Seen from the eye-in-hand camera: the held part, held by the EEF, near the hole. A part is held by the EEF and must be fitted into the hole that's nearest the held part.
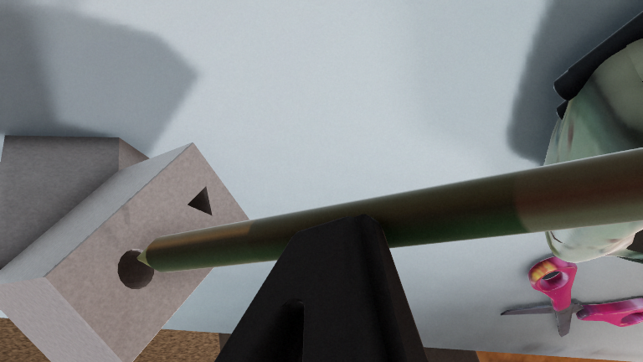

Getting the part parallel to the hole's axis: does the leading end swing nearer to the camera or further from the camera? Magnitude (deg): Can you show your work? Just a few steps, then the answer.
If it were straight, the part would be seen about 29° from end-on
It's seen about 30° from end-on
Its tail end leans 30 - 29 = 1° further from the camera, so its leading end points nearer to the camera
Answer: further, 1°
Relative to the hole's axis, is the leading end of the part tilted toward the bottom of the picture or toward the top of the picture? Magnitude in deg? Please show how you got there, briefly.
Leading end at [138, 258]
50 mm back along its center line: [270, 238]
If it were straight, that would be at [267, 235]
The difference has a component of 3.4 px toward the bottom of the picture
At about 5.14 px/mm, that's 3.4 / 5.14 = 0.7 mm
Its tail end leans asin(0.7 / 50) = 1° that way, so its leading end points toward the top of the picture
Answer: up, 1°
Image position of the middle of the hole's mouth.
[136, 269]
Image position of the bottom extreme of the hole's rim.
[139, 289]
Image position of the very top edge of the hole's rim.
[133, 248]
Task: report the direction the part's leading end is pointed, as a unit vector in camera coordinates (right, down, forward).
[-0.72, 0.16, 0.68]
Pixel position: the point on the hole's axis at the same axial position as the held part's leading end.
[141, 268]
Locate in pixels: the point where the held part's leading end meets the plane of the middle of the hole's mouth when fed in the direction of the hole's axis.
[133, 259]
